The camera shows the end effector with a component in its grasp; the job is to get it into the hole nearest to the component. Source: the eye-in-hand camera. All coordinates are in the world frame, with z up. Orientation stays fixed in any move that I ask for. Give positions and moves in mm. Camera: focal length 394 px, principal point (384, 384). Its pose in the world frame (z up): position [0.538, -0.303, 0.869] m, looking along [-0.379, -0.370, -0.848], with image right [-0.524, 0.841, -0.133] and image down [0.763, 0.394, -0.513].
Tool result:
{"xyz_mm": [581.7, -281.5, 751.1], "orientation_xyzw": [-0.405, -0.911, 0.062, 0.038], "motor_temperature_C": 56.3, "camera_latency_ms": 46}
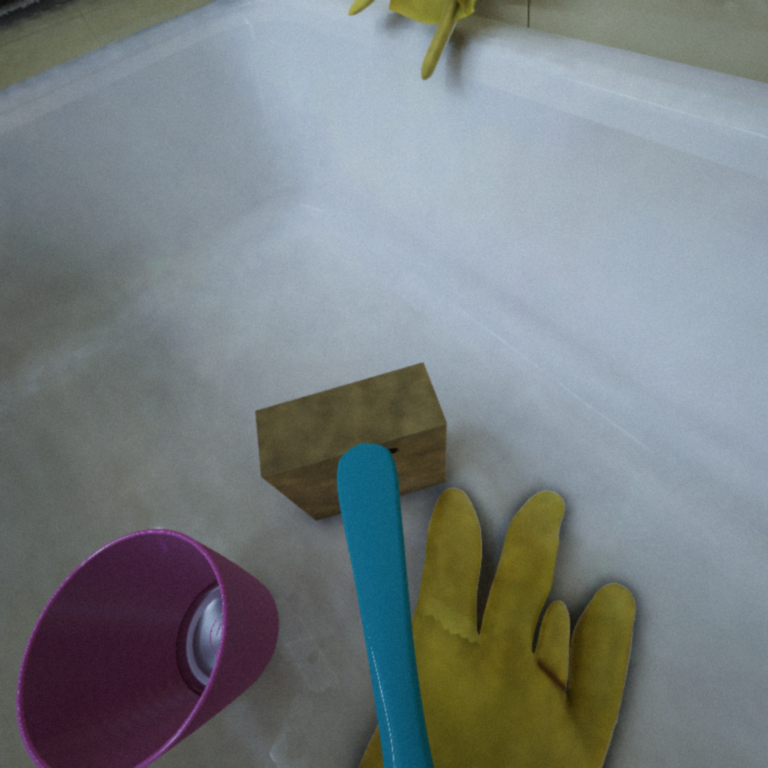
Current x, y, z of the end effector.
[581.7, -281.5, 751.1]
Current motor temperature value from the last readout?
56.3 C
